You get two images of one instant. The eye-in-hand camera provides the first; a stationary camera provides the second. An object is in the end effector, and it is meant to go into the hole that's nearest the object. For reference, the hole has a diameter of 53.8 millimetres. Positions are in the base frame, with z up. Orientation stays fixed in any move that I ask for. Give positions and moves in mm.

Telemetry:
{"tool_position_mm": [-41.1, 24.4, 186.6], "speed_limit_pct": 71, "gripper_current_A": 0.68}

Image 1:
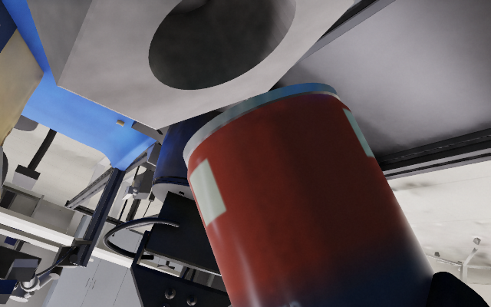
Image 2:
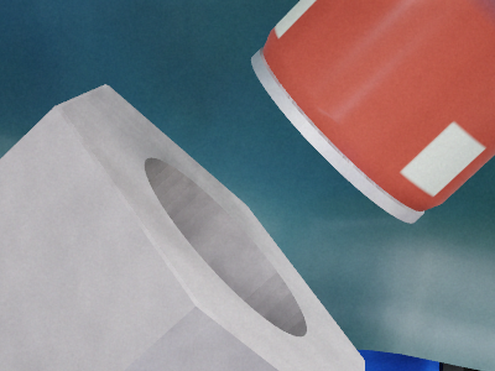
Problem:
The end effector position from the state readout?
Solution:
[-41.1, 24.4, 186.6]
